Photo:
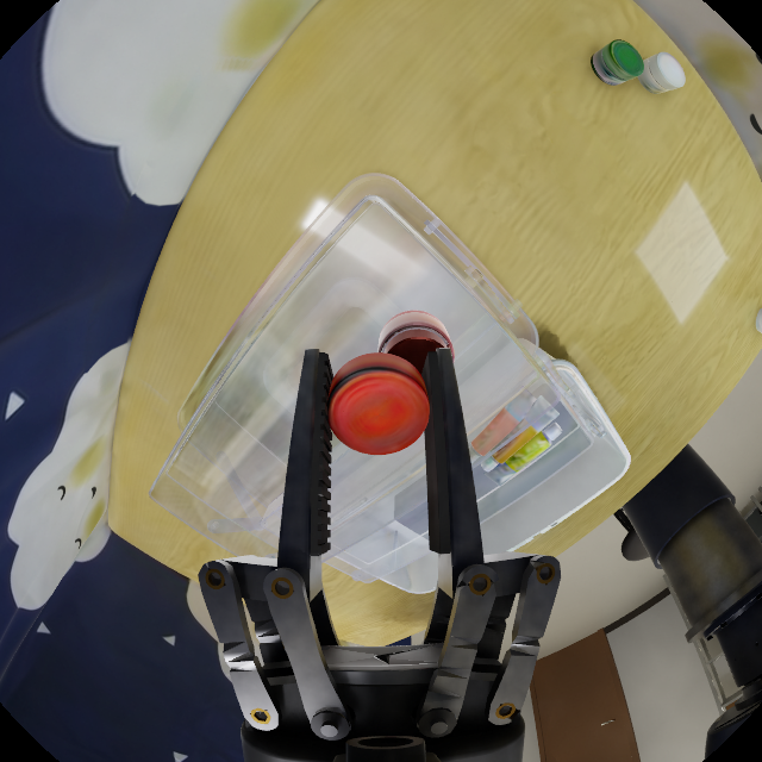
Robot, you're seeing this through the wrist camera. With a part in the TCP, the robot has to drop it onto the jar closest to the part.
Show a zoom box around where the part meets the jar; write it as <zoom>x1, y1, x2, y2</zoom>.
<zoom>240, 240, 510, 510</zoom>
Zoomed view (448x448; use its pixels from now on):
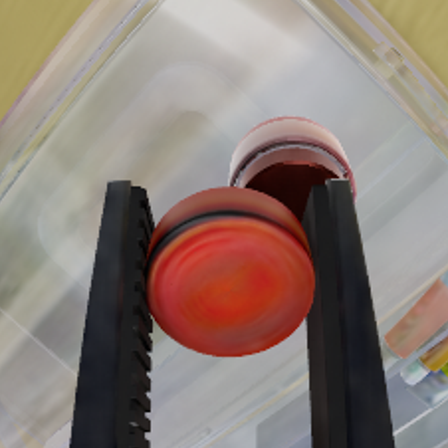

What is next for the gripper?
Tilt the part's rear end 3° left, pivoting on its leading end. Shift the part 14.8 mm right and 1.2 mm towards the camera. Then slide it straight on.
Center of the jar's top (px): [295, 215]
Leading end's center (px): [228, 261]
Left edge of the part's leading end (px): [148, 264]
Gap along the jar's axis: 18.5 mm
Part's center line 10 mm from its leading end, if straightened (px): [226, 286]
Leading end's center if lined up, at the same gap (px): [300, 254]
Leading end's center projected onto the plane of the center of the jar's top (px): [232, 222]
